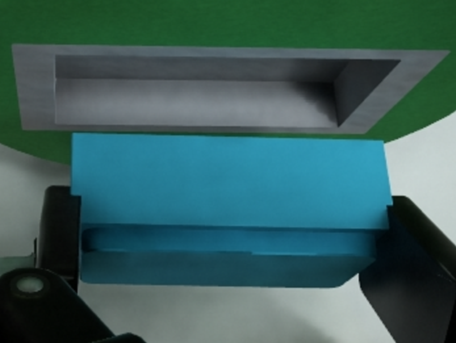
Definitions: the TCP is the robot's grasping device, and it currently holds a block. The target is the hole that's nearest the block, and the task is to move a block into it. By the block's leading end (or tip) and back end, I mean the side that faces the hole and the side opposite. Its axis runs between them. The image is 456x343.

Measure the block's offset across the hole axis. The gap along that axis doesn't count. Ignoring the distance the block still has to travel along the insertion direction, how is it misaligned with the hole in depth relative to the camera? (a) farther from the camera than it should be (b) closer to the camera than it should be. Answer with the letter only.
a

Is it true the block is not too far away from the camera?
No

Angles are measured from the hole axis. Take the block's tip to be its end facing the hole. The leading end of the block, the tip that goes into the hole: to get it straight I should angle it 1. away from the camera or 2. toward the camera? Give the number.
2

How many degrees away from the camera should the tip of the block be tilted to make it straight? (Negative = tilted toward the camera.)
-4°
